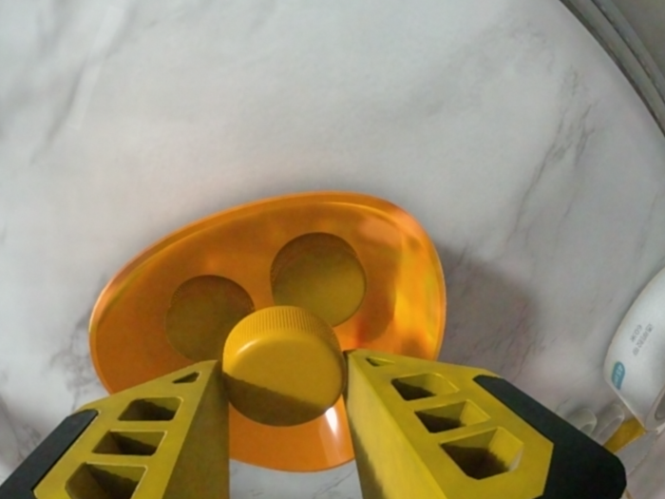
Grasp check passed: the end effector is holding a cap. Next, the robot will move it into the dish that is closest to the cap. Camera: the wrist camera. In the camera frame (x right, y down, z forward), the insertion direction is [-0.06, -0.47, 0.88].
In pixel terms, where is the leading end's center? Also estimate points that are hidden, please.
(282, 357)

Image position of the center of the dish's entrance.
(282, 376)

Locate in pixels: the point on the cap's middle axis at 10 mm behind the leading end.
(284, 381)

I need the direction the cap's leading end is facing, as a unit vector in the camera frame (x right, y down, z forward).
[-0.06, -0.38, 0.92]

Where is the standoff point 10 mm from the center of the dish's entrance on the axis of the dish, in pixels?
(284, 401)

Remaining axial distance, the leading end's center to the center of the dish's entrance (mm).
6.1 mm

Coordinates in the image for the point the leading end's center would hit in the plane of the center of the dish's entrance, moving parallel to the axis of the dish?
(281, 342)

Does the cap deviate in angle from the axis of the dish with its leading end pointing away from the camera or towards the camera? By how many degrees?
away, 6°

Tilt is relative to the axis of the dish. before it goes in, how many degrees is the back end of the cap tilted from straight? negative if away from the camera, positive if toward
+6°

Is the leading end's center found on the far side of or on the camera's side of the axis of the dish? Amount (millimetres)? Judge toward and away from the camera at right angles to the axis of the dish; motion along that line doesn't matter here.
camera's side, 13.0 mm

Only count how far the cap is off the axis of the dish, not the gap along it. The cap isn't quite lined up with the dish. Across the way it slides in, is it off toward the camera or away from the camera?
toward
